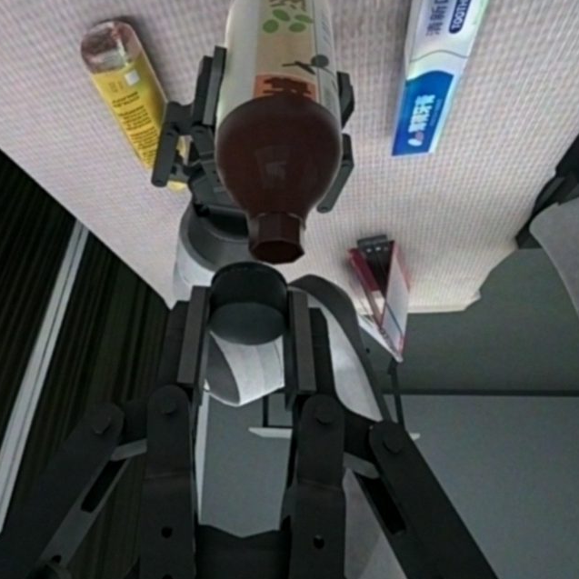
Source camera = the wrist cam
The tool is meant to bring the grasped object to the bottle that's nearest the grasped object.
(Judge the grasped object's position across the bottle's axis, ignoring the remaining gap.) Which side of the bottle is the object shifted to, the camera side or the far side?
The camera side, 7 mm.
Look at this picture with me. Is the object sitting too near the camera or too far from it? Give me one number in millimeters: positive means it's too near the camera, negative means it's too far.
+7 mm
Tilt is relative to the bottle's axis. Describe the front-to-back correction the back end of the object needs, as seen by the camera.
Leaning away from the camera
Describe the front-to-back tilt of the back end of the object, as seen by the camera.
Leaning toward the camera
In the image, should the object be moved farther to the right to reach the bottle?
Yes
